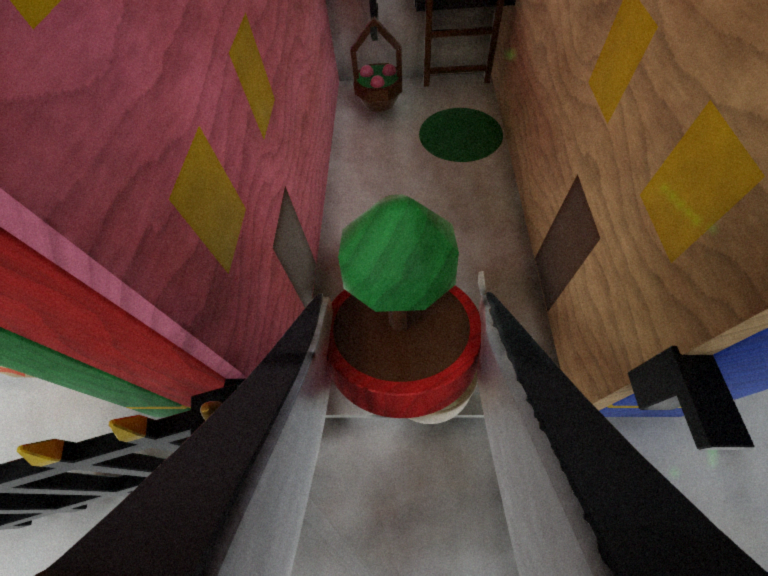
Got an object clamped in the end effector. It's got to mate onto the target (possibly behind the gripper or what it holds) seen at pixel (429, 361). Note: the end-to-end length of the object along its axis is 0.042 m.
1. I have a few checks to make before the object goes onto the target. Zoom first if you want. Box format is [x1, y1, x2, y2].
[210, 180, 540, 510]
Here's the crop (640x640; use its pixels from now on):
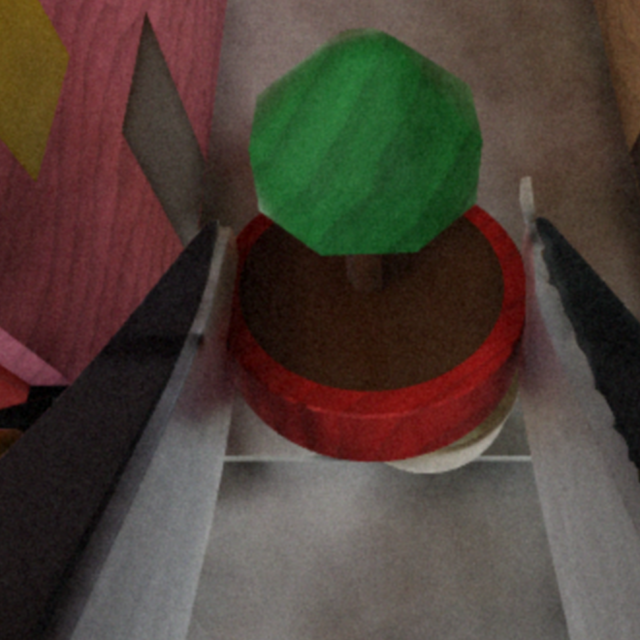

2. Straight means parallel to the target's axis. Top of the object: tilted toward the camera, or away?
Away

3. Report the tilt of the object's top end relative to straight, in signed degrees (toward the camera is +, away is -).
-16°

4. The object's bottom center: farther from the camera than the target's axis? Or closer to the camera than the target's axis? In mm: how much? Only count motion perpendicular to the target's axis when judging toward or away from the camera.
3.4 mm closer

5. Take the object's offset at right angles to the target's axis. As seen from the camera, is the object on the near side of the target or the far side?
near

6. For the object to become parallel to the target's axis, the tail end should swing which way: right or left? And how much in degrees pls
1° right

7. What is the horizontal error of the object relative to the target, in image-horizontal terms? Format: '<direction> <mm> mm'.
left 7.9 mm

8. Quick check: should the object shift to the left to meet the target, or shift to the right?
It should shift to the right.

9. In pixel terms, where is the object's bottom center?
(371, 326)

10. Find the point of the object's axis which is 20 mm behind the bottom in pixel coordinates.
(367, 217)

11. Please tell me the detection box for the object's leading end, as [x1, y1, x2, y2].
[228, 224, 519, 463]

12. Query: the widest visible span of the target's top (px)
193

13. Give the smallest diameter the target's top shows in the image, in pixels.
179

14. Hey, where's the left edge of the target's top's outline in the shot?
(331, 346)

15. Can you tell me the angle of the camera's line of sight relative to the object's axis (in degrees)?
37

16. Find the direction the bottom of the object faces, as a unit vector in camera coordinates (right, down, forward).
[0.06, 0.72, 0.69]

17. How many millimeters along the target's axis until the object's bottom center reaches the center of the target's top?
18.5 mm

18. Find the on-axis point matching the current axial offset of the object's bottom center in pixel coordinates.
(432, 305)

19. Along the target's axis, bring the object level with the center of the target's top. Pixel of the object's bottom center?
(374, 369)
